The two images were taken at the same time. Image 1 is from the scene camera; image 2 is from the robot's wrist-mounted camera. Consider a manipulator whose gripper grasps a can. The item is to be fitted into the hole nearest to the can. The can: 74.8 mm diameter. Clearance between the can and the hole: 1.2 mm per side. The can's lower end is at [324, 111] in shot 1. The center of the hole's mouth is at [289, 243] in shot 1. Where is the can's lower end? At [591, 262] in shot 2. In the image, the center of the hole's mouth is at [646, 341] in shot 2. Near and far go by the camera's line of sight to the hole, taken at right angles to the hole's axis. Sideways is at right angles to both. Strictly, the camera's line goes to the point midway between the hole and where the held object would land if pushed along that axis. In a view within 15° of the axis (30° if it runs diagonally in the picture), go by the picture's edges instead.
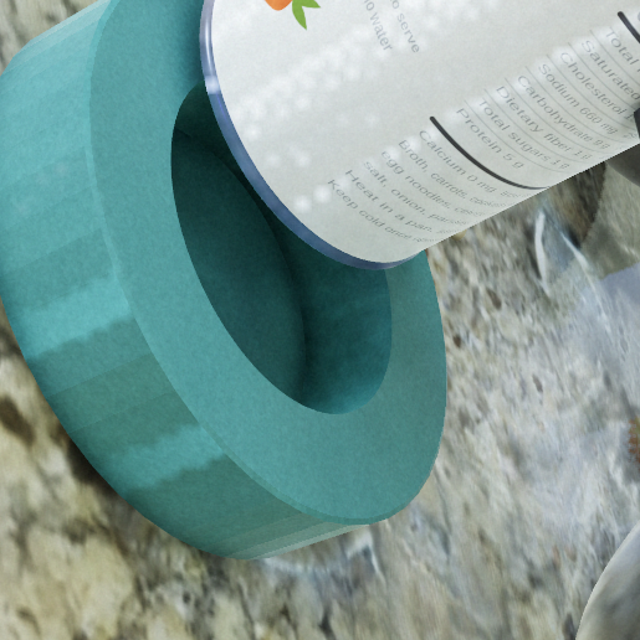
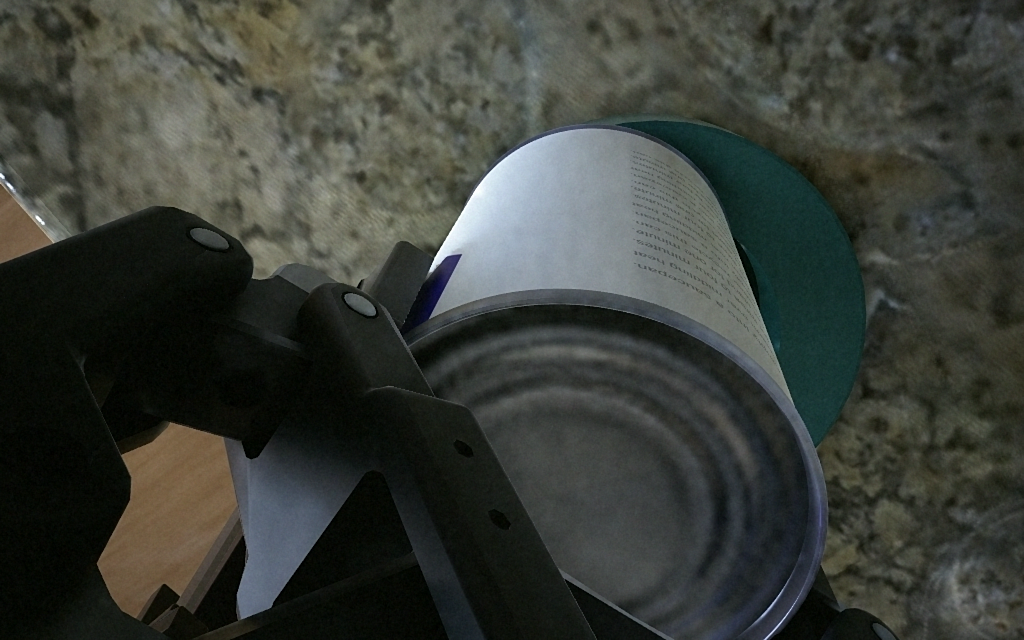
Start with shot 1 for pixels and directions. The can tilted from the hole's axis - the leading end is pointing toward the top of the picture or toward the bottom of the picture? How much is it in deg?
down, 3.2°

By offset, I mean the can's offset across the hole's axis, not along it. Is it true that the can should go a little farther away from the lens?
No

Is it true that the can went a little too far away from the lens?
Yes

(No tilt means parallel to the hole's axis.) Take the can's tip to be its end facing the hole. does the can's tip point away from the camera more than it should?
yes

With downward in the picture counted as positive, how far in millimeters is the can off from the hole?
-22.3 mm

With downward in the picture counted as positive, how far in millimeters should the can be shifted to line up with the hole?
+22.3 mm

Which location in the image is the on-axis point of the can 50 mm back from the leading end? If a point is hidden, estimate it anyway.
[503, 6]

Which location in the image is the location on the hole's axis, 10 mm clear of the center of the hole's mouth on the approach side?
[327, 226]

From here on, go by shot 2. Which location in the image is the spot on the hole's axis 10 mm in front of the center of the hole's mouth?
[650, 353]

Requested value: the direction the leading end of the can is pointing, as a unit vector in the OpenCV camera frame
[0.12, -0.42, 0.90]

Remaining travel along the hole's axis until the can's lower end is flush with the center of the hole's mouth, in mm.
9.8 mm

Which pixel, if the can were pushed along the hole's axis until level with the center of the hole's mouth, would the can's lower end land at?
[589, 253]

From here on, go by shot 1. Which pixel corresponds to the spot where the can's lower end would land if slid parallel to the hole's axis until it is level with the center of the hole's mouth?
[289, 128]

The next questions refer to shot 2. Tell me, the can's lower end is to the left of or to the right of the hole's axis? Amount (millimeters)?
left, 8.9 mm

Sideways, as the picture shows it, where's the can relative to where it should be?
Too far left
